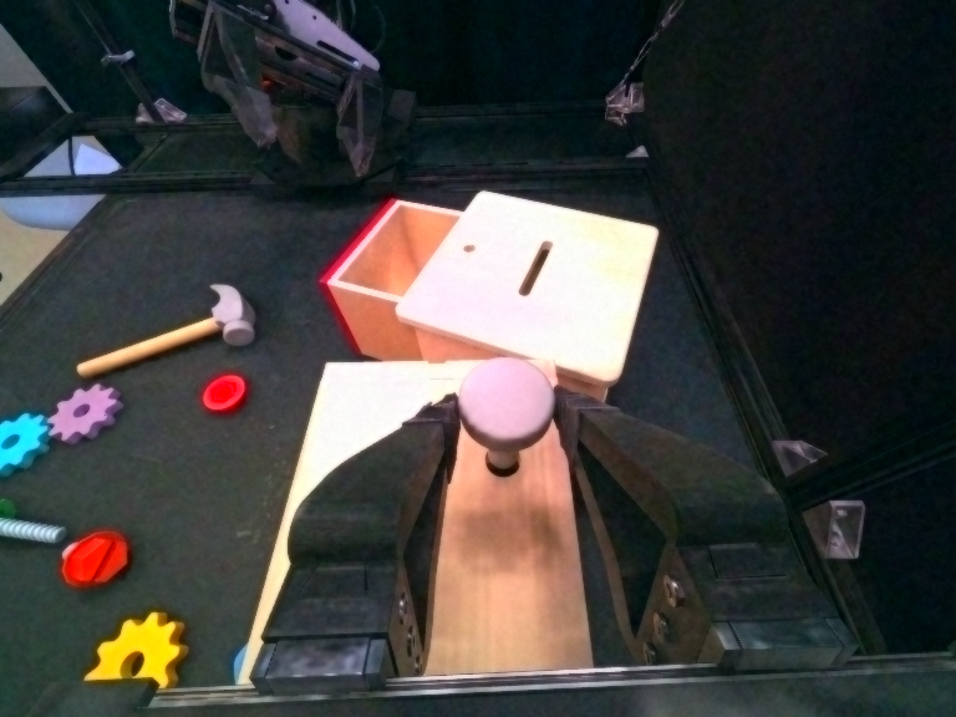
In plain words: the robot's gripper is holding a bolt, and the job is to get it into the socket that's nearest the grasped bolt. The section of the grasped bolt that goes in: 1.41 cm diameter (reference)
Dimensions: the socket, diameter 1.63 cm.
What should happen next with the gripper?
Shift the bolt 0.002 m to the near side. Then guide it straight in.
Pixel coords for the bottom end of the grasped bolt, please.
[502, 454]
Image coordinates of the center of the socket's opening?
[503, 459]
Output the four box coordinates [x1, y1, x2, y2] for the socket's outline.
[485, 443, 520, 477]
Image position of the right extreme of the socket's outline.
[521, 460]
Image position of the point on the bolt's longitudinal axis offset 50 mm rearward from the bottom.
[506, 402]
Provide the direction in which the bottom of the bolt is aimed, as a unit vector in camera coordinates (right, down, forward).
[0.03, 0.56, 0.82]
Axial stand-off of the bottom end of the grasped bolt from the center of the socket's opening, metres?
0.002 m
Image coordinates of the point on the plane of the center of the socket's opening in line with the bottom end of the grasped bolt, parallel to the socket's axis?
[502, 456]
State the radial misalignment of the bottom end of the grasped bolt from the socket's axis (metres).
0.002 m
